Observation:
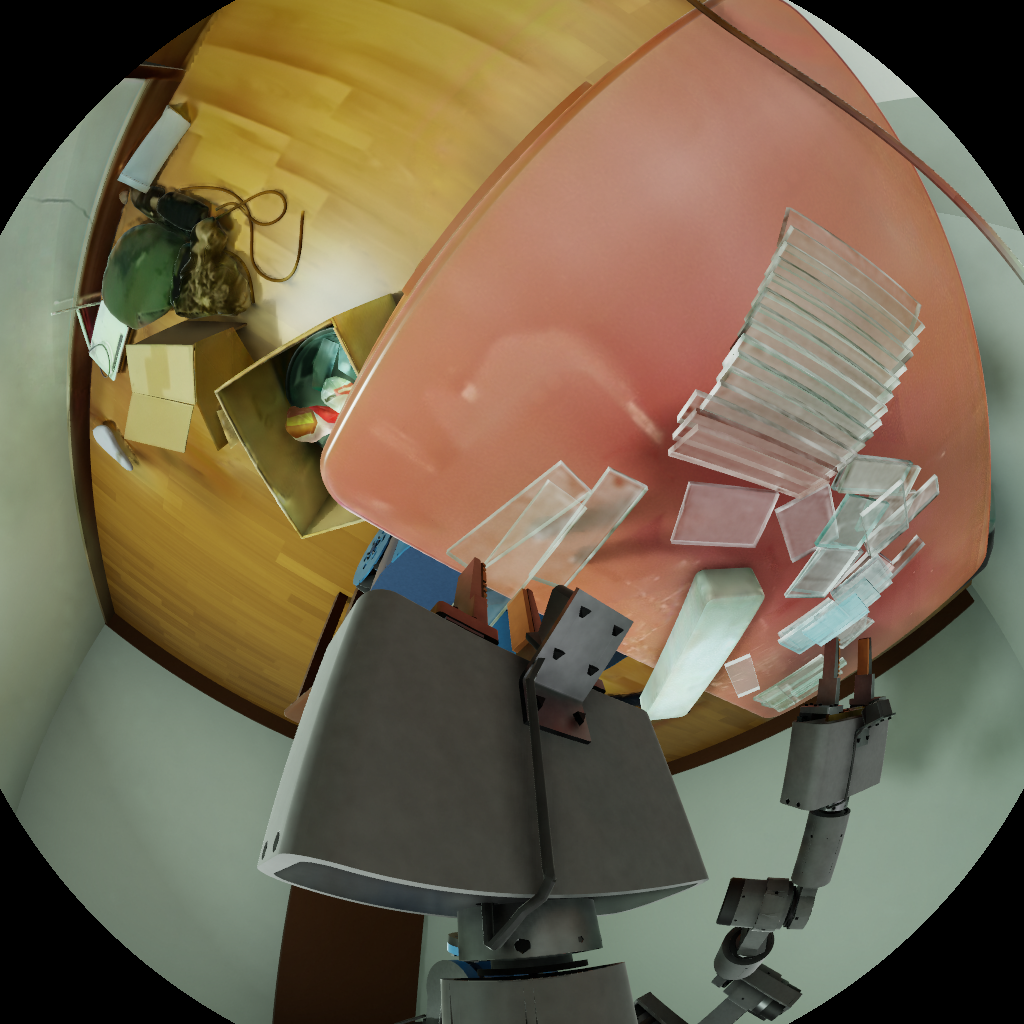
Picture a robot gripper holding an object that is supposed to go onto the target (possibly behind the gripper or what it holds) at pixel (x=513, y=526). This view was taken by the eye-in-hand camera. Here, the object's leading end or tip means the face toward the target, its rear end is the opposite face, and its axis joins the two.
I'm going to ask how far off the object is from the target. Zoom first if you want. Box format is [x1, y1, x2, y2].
[380, 390, 630, 640]
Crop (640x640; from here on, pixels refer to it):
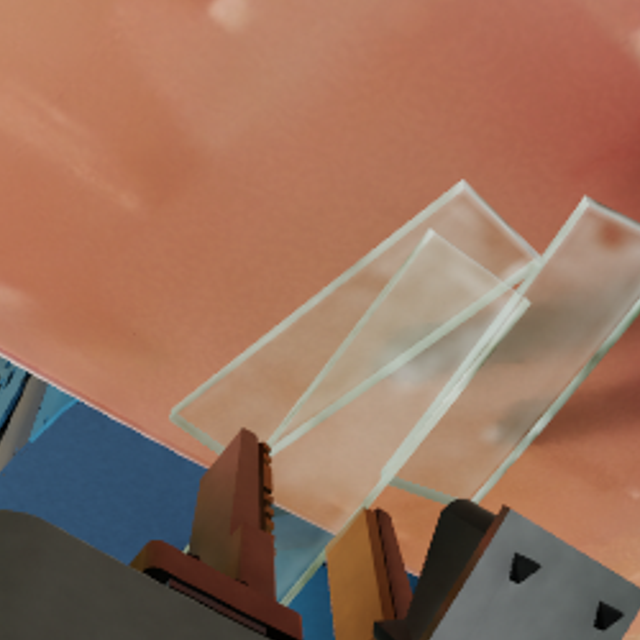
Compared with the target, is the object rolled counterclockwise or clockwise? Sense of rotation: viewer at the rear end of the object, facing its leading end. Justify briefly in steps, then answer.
Across its leading end, its midline runs from (218, 595) to (479, 263)
Matched to the target, that would run from (198, 583) to (498, 279)
So it's rolled about 7° counterclockwise
So: counterclockwise
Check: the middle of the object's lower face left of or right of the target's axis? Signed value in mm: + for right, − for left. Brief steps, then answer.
Leading end at (342, 439), target at (342, 348)
Gap along the axis ≈ 20.2 mm
Pushed straight on, it lands at (345, 375)
Its miss has a component of 3.4 px right
Scale that way ≈ 4.51 px/mm
Offset = 3.4 / 4.51 = 0.8 mm
So: 0.8
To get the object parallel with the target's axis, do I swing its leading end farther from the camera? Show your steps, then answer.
Leading end at (342, 439)
10 mm back along its center line: (350, 461)
If it were straight, that would be at (340, 473)
The difference has a component of 10.8 px closer to the camera
At about 3.4 px/mm, that's 10.8 / 3.4 = 3.2 mm
Its rear end leans asin(3.2 / 10) = 19° that way, so its leading end points farther from the camera
So: no
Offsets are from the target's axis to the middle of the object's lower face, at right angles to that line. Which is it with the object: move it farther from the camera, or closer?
Move it closer to the camera, 7.9 mm.
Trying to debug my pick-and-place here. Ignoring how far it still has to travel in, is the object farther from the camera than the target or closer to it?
Farther
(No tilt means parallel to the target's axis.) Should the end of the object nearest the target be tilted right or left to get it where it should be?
right
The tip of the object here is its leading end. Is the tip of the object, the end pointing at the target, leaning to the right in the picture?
No
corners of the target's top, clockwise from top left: (167, 419), (464, 186), (545, 265), (247, 474)
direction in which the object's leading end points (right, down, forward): [-0.16, -0.33, 0.93]
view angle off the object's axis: 28°
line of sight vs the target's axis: 40°
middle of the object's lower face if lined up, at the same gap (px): (339, 411)
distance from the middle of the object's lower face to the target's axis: 8.0 mm
